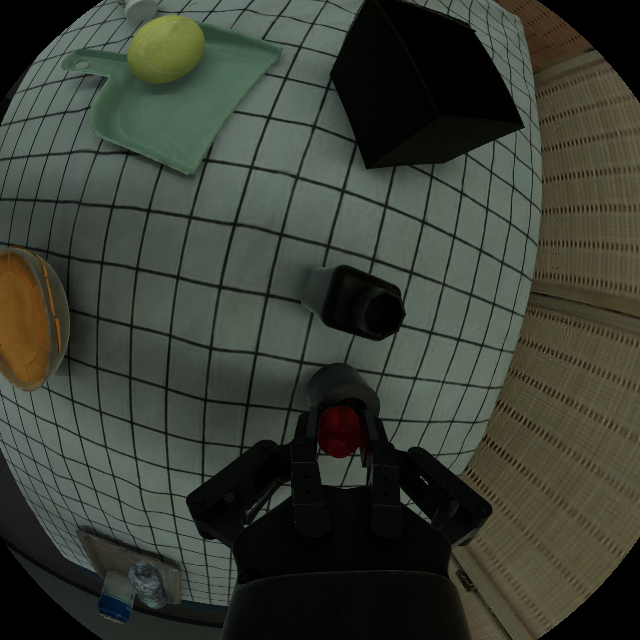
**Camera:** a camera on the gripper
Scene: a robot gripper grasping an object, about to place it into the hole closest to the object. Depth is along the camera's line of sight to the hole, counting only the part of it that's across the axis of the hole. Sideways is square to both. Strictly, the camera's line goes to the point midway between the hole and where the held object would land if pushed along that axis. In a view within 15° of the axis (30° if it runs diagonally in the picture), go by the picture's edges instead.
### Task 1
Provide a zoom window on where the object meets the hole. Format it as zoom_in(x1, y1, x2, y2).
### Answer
zoom_in(270, 360, 370, 460)
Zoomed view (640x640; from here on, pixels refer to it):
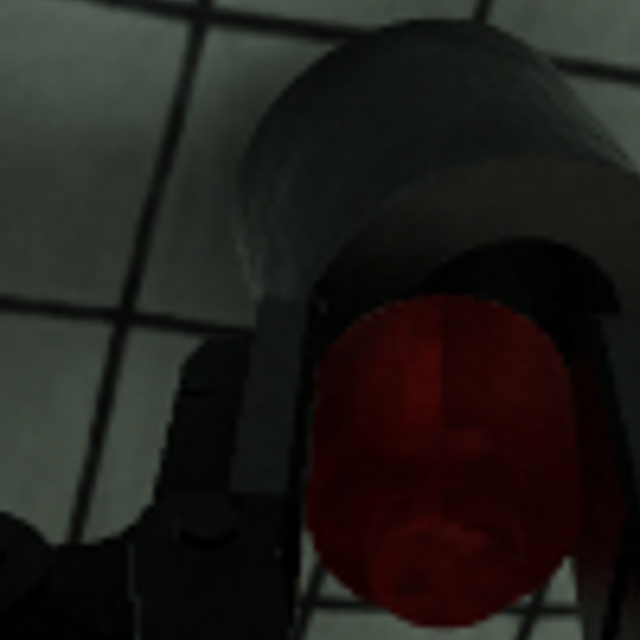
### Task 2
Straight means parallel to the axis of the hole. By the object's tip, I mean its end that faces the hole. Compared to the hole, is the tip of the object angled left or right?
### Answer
Right.
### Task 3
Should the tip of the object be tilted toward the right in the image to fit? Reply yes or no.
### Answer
no
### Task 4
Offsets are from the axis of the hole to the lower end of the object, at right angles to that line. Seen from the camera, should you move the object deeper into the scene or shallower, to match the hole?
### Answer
Deeper
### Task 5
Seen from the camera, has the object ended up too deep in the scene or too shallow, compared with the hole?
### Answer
Too shallow
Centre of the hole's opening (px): (504, 347)
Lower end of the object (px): (441, 396)
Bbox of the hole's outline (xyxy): [381, 239, 622, 449]
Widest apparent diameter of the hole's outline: 252 px
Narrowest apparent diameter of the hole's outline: 197 px
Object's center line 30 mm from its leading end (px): (447, 581)
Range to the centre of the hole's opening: 20.2 cm
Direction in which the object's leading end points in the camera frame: [0.04, -0.26, 0.96]
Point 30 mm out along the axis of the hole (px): (589, 497)
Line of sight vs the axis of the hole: 37°
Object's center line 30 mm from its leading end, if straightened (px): (522, 563)
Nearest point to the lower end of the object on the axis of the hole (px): (530, 393)
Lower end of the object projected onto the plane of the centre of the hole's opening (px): (419, 350)
